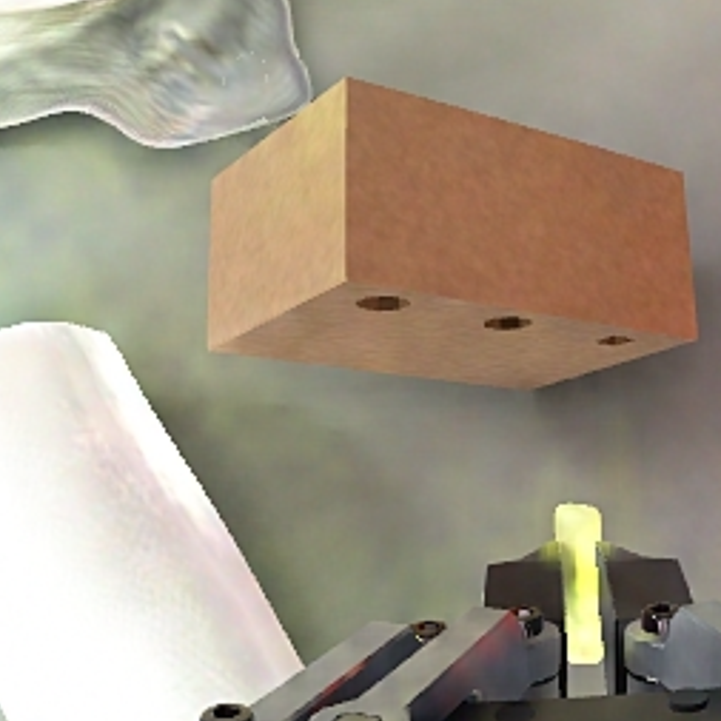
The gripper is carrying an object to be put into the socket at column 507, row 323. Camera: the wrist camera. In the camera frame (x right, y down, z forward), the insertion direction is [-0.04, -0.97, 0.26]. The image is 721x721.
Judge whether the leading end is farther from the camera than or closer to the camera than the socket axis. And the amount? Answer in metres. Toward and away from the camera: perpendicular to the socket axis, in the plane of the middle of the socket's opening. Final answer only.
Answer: 0.014 m farther
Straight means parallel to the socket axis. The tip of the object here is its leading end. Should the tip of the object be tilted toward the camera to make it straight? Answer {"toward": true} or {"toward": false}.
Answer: {"toward": false}
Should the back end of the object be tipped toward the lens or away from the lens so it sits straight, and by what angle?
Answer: Toward the lens, 12°
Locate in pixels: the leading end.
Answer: (575, 504)
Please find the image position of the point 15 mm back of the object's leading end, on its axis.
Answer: (578, 583)
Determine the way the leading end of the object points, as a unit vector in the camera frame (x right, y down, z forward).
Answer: [-0.04, -1.00, 0.06]
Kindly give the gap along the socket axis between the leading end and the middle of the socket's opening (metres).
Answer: 0.032
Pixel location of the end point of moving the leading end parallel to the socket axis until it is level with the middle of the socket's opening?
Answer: (567, 339)
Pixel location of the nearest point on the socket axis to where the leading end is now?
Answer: (514, 499)
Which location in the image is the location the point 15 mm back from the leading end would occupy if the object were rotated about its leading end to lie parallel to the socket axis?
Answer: (579, 584)
